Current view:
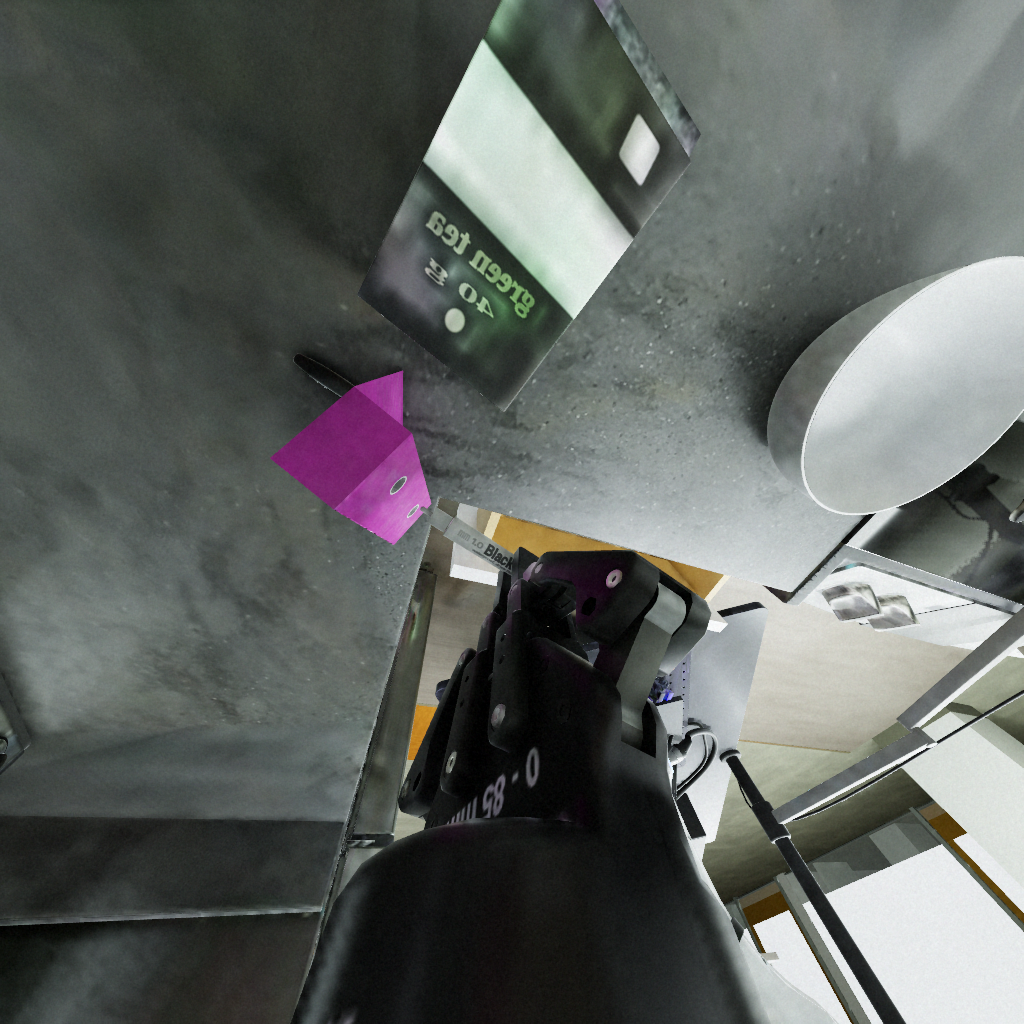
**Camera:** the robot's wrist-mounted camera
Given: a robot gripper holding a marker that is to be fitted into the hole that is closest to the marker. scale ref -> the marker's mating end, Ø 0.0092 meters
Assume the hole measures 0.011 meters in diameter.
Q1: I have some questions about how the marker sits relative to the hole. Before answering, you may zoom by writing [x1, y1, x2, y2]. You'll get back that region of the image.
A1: [360, 430, 480, 550]
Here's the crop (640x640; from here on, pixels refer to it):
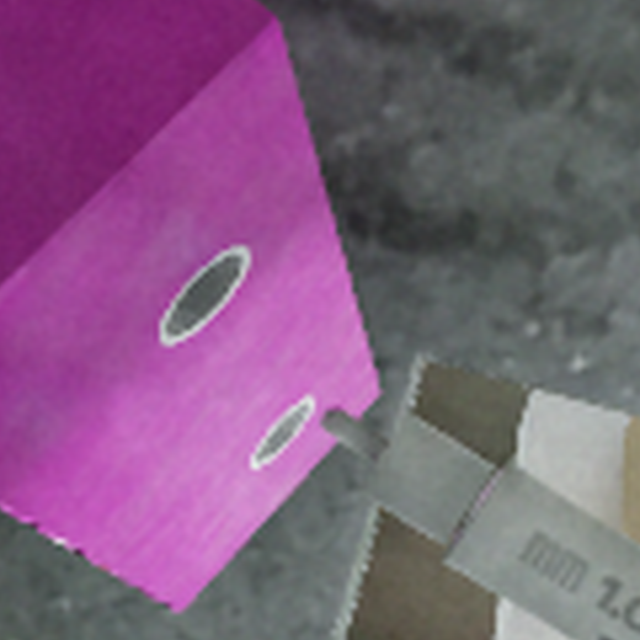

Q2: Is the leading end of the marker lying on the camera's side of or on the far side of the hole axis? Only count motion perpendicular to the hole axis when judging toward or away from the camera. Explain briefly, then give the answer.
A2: Leading end at (322, 413), hole at (205, 295)
Gap along the axis ≈ 18.8 mm
Pushed straight in, it lands at (173, 293)
Its miss has a component of 25.3 px towards the camera
Scale that way ≈ 3.29 px/mm
Offset = 25.3 / 3.29 = 7.7 mm
=> camera's side

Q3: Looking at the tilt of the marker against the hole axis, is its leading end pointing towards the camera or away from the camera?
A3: towards

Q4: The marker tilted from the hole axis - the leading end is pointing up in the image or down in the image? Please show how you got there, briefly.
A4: Leading end at (322, 413)
30 mm back along its center line: (578, 575)
If it were straight, that would be at (559, 604)
The difference has a component of 34.8 px up in the image
At about 10.11 px/mm, that's 34.8 / 10.11 = 3.4 mm
Its back end leans asin(3.4 / 30) = 7° that way, so its leading end points down in the image
=> down

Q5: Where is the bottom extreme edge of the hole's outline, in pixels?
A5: (168, 336)

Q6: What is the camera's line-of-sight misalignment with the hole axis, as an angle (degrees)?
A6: 72°

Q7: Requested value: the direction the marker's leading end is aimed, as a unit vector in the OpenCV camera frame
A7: [-0.82, -0.55, -0.19]

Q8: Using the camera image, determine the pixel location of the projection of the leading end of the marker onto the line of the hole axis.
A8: (347, 410)
